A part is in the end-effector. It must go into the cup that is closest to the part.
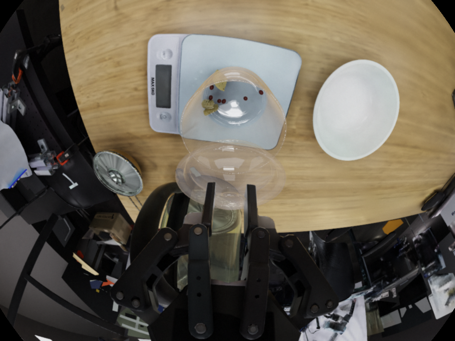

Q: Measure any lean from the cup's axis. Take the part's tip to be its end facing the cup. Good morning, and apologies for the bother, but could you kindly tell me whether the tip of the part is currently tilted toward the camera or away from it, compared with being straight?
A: Toward
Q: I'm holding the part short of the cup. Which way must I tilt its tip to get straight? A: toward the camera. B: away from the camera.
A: B
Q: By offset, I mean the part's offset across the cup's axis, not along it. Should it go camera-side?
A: Yes.
